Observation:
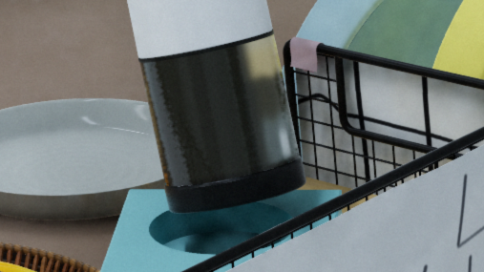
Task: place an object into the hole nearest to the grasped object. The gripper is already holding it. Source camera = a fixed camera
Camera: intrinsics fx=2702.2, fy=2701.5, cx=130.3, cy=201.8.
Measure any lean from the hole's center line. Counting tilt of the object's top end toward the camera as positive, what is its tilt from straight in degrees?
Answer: -14°
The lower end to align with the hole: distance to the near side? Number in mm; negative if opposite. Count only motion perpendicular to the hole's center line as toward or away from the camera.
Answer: 4.8
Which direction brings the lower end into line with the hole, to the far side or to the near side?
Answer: Near side
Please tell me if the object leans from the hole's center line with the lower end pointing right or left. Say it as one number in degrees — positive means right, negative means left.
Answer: 10
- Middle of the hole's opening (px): (221, 226)
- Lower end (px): (238, 197)
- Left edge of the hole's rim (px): (148, 228)
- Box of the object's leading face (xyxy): [169, 180, 306, 214]
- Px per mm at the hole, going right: 2.3
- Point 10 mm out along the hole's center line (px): (221, 205)
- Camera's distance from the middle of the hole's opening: 118.0 cm
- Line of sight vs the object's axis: 83°
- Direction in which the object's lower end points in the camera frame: [0.21, 0.97, 0.11]
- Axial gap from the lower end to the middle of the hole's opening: 11.4 mm
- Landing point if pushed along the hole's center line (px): (238, 221)
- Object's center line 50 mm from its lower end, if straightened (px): (234, 88)
